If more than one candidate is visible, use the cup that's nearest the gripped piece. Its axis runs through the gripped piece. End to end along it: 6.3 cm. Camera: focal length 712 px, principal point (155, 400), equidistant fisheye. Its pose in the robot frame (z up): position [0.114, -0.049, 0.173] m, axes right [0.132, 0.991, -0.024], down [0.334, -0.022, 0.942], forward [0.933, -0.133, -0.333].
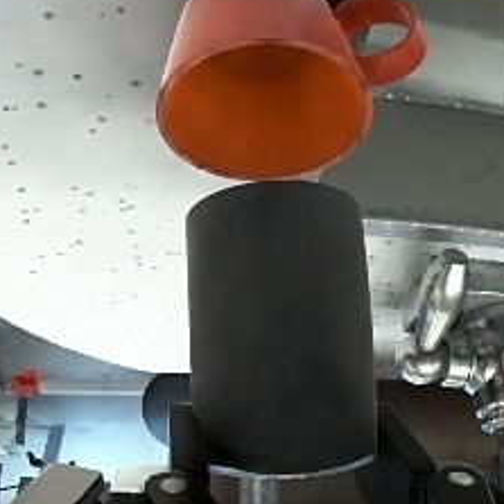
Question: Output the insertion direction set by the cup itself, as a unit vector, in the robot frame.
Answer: [0.00, 0.00, -1.00]

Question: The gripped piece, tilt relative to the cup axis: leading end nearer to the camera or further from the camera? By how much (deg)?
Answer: nearer, 11°

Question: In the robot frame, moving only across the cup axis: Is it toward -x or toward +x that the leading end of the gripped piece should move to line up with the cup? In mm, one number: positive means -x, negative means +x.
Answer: +0.7

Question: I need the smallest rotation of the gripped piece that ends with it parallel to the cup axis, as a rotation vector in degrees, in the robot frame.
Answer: [1, -11, 0]

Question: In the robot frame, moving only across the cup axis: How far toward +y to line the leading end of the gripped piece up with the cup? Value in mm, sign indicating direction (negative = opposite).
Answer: -0.2

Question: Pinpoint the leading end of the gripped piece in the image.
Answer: (273, 216)

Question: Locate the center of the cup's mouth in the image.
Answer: (265, 118)

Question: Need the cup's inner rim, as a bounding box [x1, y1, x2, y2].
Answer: [164, 45, 365, 178]

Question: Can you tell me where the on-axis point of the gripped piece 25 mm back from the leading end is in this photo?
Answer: (280, 315)

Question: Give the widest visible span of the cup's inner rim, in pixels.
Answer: 201 px

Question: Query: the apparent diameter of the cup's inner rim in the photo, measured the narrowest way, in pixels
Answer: 132 px

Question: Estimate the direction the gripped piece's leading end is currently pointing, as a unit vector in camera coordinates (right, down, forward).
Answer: [-0.02, -0.99, 0.15]

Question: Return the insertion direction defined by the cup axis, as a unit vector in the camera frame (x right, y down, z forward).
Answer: [0.02, -0.94, 0.33]

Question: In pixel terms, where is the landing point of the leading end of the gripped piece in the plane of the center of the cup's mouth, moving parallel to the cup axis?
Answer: (265, 120)

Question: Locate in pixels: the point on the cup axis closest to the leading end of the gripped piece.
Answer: (272, 215)

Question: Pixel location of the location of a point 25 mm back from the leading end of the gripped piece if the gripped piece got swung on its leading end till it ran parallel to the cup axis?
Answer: (278, 307)
